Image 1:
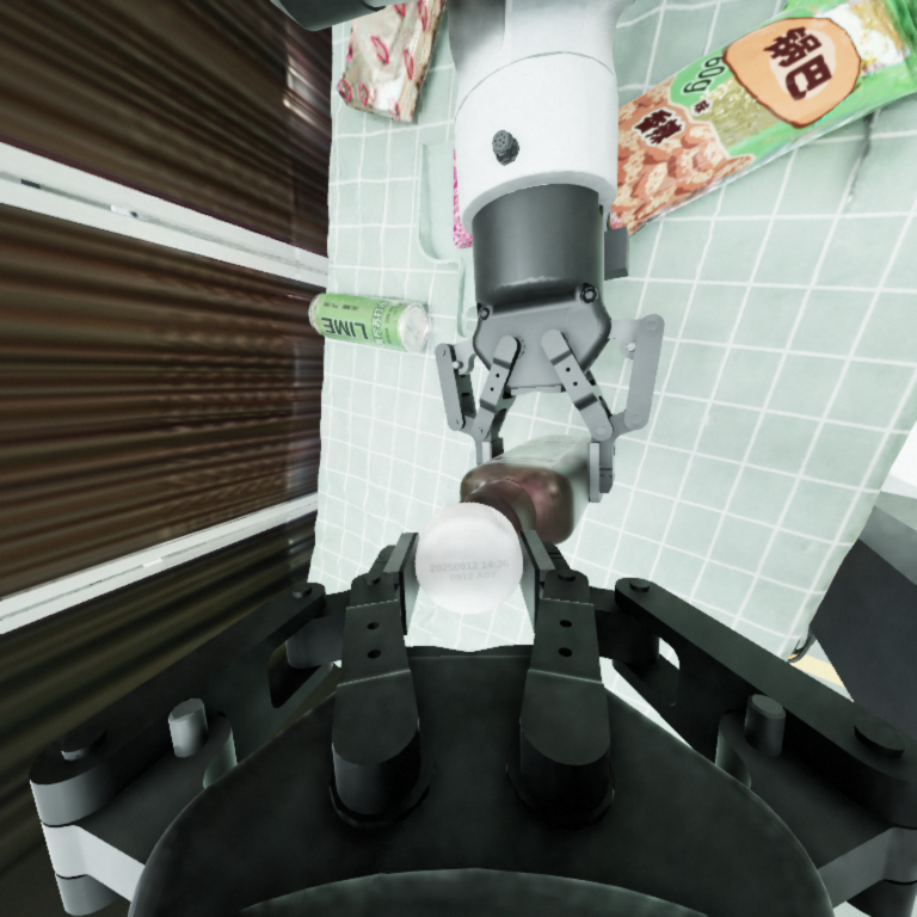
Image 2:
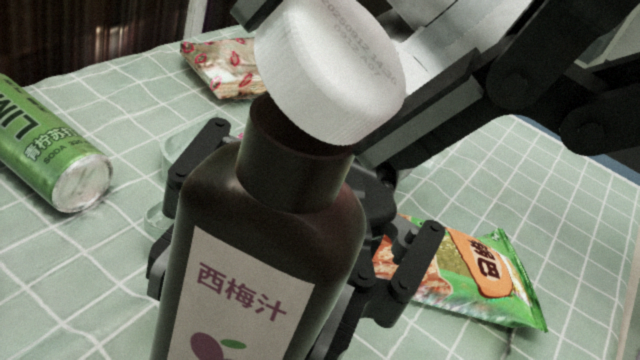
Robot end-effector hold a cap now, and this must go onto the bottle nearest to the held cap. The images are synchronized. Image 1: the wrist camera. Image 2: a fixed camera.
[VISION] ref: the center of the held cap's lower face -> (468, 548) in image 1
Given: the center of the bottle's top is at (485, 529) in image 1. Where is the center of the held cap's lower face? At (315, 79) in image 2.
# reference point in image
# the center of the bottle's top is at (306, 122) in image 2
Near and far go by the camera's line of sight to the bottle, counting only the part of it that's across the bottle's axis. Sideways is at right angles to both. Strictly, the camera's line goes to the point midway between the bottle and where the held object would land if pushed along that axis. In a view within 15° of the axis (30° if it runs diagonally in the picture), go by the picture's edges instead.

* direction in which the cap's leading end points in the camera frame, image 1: [0.02, -0.26, 0.97]
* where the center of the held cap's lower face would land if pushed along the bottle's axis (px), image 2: (300, 125)
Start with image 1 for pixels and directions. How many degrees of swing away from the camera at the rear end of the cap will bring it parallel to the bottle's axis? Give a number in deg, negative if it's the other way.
+17
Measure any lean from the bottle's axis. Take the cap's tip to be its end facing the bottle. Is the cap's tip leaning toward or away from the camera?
It's leaning away from the camera.
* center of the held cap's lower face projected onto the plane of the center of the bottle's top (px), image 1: (484, 534)
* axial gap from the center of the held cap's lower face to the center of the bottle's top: 15.8 mm
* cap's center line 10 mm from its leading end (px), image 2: (339, 58)
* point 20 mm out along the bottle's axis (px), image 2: (326, 64)
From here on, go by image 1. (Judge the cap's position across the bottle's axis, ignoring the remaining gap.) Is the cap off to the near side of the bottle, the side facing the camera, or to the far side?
far
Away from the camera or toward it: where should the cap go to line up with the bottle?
Toward it
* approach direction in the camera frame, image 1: [0.47, -0.19, 0.86]
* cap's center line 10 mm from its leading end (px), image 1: (468, 561)
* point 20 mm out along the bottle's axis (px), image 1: (465, 547)
